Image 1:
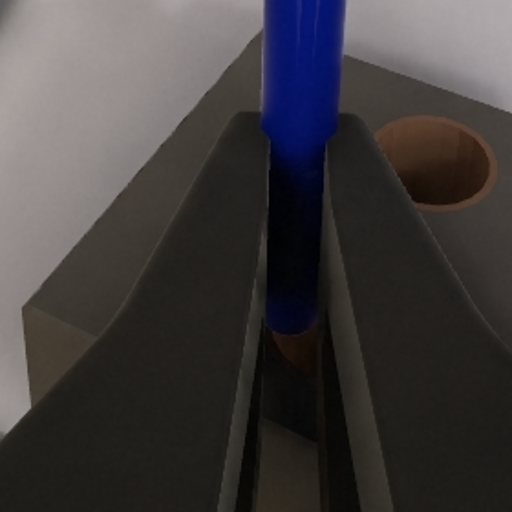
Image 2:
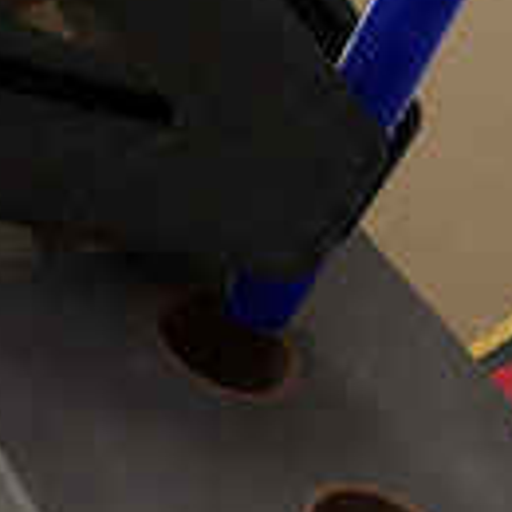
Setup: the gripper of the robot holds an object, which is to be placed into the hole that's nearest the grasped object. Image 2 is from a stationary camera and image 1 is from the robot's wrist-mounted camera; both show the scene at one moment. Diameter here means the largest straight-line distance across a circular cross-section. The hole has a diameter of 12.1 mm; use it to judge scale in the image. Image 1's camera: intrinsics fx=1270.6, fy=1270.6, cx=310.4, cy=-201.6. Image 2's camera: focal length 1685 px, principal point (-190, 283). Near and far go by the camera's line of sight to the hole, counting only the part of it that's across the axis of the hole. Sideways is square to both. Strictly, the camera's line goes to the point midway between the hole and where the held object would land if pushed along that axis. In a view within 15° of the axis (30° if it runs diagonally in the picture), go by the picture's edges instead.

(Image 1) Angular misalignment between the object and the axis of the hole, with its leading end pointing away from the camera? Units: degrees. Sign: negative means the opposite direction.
4
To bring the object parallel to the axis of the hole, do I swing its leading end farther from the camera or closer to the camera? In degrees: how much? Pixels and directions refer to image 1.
4° closer
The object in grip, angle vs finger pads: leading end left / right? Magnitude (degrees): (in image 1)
0°
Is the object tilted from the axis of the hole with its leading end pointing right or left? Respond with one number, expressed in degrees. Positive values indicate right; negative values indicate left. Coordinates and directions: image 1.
0
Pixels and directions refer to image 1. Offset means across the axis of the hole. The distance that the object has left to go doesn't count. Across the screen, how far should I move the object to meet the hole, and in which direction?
4 mm to the right
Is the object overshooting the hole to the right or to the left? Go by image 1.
left
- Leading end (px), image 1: (289, 313)
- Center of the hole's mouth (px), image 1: (338, 321)
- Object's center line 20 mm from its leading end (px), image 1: (297, 159)
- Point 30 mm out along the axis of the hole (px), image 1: (357, 61)
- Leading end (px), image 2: (252, 316)
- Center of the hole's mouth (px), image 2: (224, 340)
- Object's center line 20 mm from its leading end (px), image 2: (351, 127)
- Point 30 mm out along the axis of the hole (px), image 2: (402, 54)
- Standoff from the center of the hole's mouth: 1 mm
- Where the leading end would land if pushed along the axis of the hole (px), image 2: (248, 321)
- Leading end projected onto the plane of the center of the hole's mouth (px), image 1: (289, 318)
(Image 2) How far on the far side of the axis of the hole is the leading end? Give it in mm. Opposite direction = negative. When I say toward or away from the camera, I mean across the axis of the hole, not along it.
4
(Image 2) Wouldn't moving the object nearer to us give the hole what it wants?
Yes
